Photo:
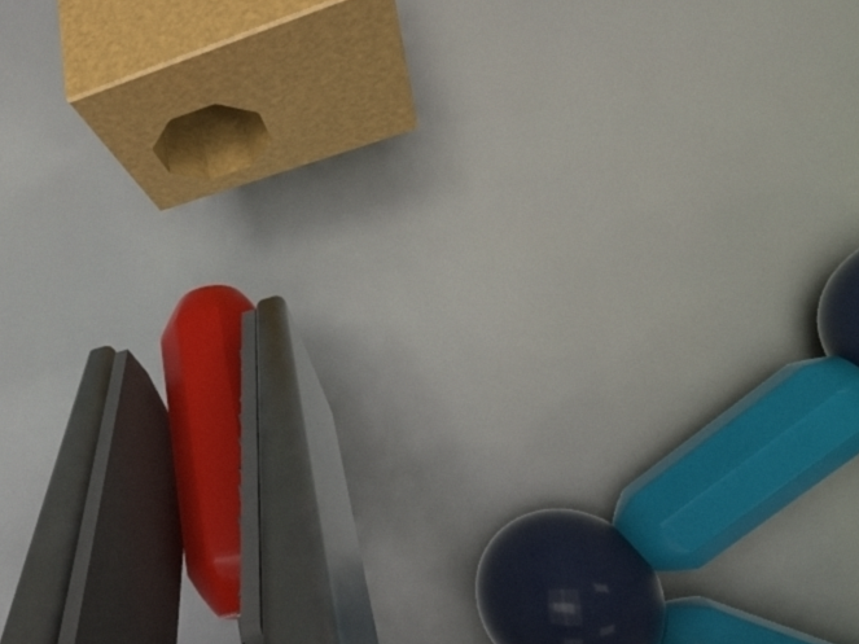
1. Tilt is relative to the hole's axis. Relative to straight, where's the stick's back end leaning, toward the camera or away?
It's leaning toward the camera.

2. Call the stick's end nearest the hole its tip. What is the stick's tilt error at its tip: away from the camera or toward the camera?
The tip is off by 3° away from the camera.

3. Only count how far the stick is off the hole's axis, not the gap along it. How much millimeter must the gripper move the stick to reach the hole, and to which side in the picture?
4.5 mm to the right

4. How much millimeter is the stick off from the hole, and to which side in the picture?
4.5 mm to the left

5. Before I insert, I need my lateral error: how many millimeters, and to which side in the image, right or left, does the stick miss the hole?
4.5 mm, left

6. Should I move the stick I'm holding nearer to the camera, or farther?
I should move it nearer.
